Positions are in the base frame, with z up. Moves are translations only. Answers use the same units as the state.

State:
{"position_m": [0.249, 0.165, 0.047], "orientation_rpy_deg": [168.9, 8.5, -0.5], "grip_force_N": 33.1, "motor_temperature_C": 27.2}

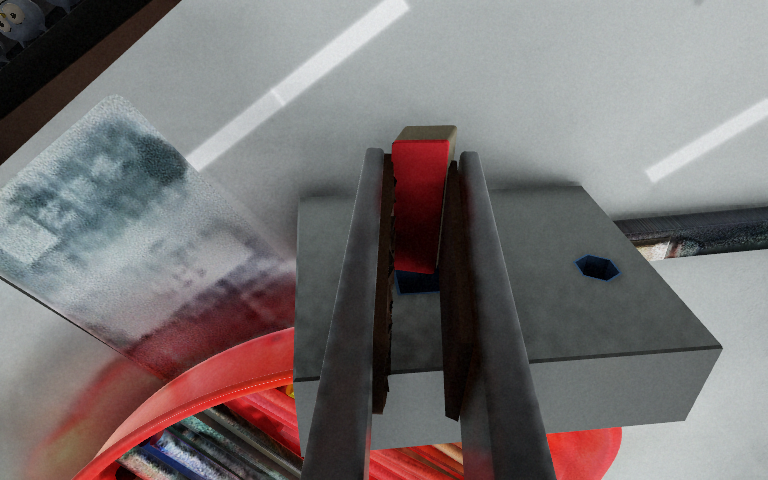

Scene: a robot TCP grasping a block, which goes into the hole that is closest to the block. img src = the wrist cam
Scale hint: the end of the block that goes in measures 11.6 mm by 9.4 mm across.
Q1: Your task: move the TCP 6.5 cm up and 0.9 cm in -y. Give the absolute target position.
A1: [0.249, 0.156, 0.112]
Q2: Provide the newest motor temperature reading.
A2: 27.2 C
